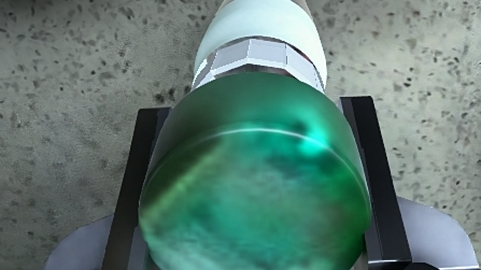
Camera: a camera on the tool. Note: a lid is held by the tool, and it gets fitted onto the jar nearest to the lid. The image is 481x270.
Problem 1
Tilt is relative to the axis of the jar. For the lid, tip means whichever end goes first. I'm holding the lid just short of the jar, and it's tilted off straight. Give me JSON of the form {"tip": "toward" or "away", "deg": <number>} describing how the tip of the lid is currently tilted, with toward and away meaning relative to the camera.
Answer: {"tip": "toward", "deg": 6}
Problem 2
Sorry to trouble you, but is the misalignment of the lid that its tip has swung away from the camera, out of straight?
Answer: No
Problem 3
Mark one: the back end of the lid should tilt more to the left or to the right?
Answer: left
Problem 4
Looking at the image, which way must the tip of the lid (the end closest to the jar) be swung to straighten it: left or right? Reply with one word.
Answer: right
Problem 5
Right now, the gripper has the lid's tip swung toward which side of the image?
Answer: Left
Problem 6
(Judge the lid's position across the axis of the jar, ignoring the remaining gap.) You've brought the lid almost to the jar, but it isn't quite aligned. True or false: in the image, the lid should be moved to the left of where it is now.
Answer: True
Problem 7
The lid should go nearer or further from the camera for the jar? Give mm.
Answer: Further, 2.2 mm.
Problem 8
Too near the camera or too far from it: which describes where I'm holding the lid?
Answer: Too near the camera.
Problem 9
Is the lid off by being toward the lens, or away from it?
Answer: Toward the lens, 2.2 mm.
